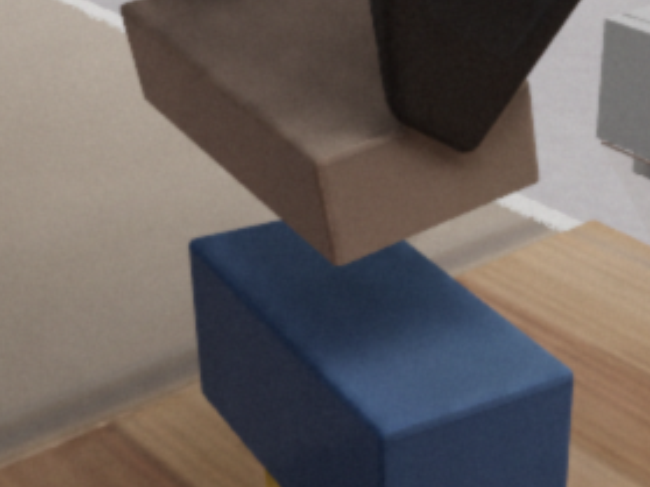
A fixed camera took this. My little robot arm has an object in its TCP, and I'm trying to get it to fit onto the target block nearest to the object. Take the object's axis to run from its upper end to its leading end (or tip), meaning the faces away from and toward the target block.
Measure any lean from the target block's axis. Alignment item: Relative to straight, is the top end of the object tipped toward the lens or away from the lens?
The top end is tipped 5° toward the lens.

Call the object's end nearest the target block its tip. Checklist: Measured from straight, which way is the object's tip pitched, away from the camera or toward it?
The tip is pitched 5° away from the camera.

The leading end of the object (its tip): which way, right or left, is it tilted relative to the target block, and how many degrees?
Right, 9°

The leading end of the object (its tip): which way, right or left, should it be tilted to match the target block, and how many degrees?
Left, 9°

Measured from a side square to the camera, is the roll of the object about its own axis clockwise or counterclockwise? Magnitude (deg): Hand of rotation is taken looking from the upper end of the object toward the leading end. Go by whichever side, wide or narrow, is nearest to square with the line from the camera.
Counterclockwise, 22 degrees

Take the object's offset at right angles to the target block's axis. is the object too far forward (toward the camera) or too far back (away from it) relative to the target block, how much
too far back, 6.1 mm
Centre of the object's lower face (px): [326, 135]
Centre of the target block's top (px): [368, 298]
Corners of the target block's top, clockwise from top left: [182, 238], [358, 198], [580, 367], [381, 433]
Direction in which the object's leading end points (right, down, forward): [0.08, 0.81, 0.58]
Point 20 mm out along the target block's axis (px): [365, 160]

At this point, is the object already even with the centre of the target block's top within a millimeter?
No
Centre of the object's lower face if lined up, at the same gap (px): [365, 153]
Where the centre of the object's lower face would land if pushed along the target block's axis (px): [331, 278]
